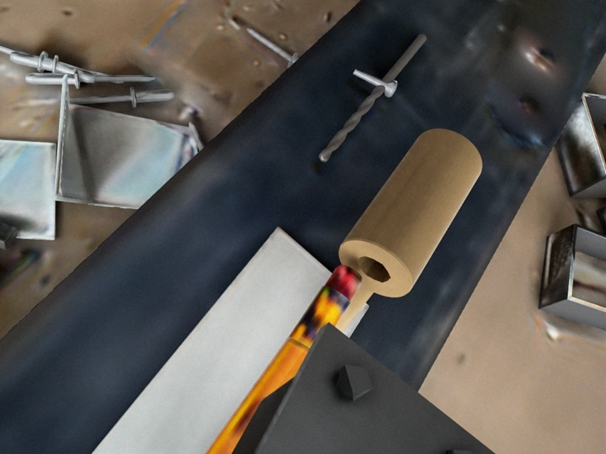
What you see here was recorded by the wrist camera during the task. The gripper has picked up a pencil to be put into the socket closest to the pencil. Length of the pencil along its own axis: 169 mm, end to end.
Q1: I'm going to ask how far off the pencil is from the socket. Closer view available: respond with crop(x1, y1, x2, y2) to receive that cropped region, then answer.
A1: crop(270, 230, 410, 370)
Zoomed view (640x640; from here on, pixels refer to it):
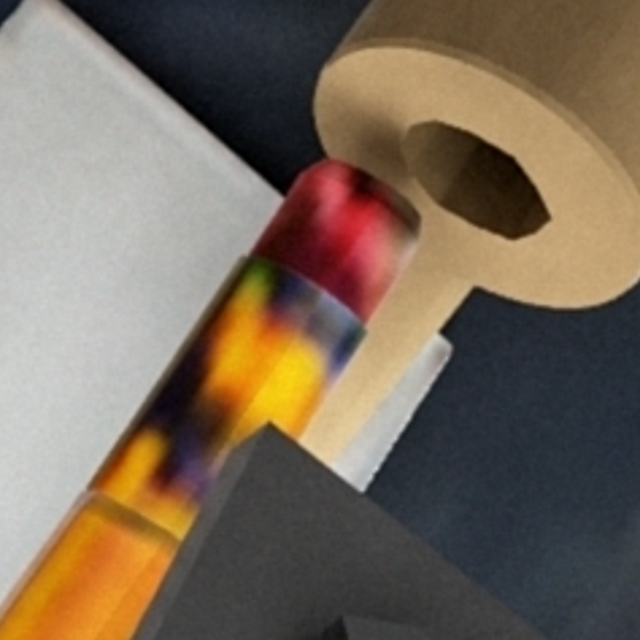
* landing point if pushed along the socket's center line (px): (402, 150)
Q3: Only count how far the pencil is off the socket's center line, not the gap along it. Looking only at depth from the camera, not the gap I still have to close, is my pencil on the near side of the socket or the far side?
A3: It's on the far side.
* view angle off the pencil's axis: 73 degrees
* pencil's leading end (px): (375, 189)
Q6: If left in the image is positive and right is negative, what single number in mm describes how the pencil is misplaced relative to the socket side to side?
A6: +4.2 mm
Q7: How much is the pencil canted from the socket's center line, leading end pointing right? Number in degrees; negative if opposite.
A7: +1
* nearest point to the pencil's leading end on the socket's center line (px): (447, 221)
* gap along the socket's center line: 3.1 mm
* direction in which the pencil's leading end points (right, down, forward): [0.57, -0.77, 0.30]
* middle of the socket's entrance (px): (474, 181)
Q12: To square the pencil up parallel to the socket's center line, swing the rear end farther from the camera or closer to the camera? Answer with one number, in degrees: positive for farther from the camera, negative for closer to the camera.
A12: -13
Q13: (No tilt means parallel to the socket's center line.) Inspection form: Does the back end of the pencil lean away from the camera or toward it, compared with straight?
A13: The back end leans 13° away from the camera.
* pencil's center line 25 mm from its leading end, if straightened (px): (135, 541)
